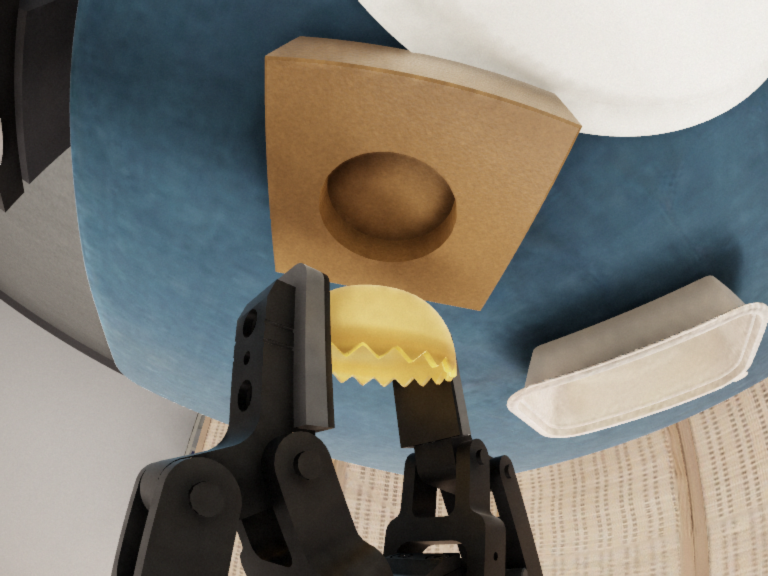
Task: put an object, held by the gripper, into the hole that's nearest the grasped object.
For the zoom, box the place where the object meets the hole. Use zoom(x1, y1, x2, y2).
zoom(280, 110, 650, 480)
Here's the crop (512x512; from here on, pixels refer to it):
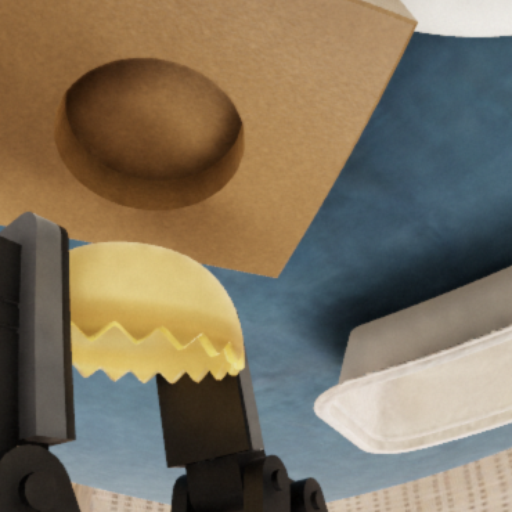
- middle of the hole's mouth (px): (147,142)
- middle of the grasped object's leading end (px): (131,264)
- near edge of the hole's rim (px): (162,59)
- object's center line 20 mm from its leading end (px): (123,359)
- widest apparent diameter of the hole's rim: 192 px
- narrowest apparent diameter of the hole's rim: 151 px
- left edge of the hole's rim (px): (53,128)
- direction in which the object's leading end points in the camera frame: [0.07, -0.91, 0.40]
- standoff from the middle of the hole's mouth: 37 mm
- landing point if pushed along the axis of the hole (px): (150,152)

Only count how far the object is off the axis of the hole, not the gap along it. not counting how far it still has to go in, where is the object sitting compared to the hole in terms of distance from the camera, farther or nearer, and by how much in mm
farther, 3 mm

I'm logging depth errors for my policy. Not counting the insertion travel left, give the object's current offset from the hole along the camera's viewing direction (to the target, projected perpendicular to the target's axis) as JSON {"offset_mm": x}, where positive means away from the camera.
{"offset_mm": 3}

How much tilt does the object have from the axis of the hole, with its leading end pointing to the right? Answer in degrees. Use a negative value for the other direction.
-5

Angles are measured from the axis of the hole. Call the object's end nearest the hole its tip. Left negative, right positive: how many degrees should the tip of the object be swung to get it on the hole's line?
5°

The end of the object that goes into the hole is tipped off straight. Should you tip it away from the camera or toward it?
away

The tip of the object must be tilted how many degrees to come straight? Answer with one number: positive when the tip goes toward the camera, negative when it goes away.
-16°

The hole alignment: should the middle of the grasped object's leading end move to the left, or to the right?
left

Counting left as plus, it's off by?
-1 mm
